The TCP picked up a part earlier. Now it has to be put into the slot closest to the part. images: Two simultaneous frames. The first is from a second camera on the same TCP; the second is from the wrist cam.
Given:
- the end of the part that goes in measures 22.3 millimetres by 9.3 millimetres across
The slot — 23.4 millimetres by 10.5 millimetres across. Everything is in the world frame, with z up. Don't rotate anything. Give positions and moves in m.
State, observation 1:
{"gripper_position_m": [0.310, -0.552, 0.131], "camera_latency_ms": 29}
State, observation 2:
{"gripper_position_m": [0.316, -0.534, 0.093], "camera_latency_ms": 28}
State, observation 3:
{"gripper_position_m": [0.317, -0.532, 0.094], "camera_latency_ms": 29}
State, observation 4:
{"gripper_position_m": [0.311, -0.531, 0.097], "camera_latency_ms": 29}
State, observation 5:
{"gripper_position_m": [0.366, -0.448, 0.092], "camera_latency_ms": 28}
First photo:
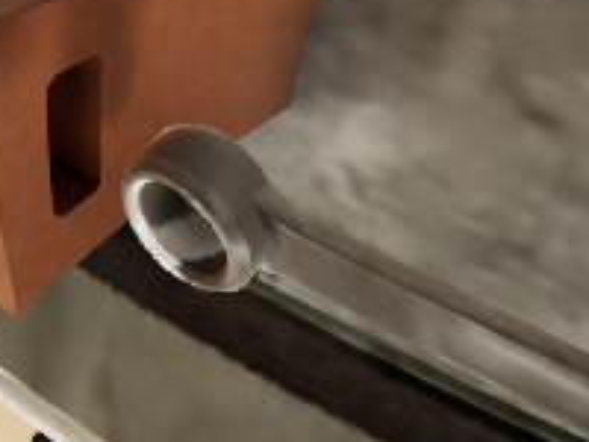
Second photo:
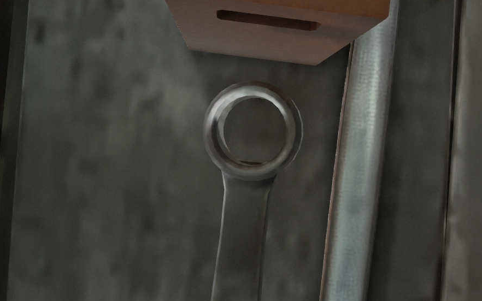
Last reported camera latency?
28 ms
